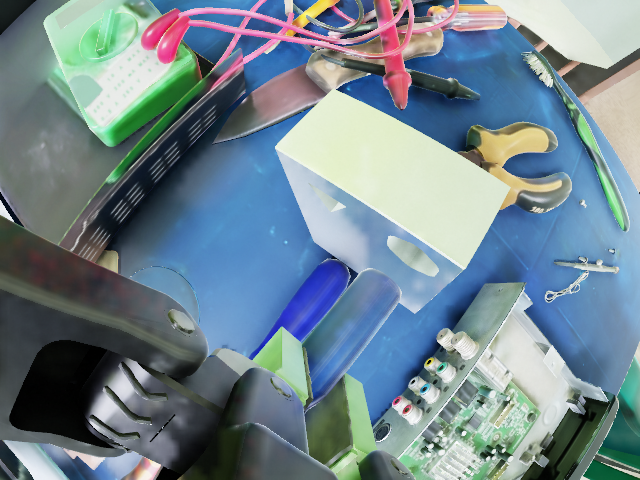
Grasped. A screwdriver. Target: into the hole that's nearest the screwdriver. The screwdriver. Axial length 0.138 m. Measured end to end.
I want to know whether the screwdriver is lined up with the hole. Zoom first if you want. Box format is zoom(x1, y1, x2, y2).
zoom(220, 180, 440, 400)
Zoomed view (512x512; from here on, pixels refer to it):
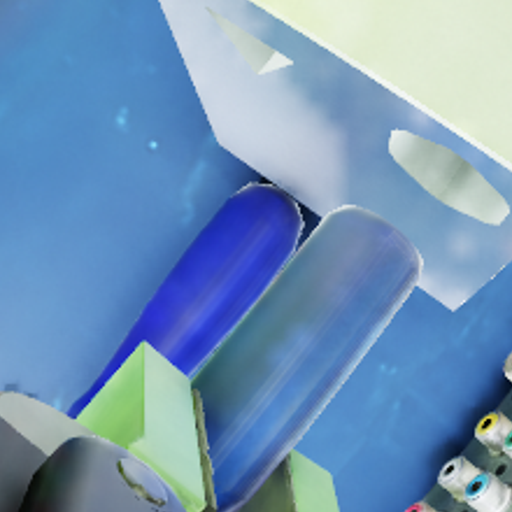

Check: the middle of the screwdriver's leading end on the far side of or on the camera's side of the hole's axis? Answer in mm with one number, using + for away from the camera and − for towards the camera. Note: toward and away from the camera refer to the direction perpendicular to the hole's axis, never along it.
5

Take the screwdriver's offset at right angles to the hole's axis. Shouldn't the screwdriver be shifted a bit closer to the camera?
Yes

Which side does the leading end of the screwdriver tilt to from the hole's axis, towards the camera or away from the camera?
Away

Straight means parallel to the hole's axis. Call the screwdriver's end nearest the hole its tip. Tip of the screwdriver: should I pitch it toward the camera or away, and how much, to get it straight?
Toward, 8.2°

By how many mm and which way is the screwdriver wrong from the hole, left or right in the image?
2 mm left
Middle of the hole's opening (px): [446, 178]
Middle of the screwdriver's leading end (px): [384, 234]
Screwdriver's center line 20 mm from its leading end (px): [294, 351]
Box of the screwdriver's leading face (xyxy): [342, 198, 427, 267]
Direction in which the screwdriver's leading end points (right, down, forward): [0.63, -0.71, 0.33]
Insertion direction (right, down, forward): [0.62, -0.76, 0.20]
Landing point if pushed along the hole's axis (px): [425, 177]
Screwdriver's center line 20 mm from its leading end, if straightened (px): [294, 353]
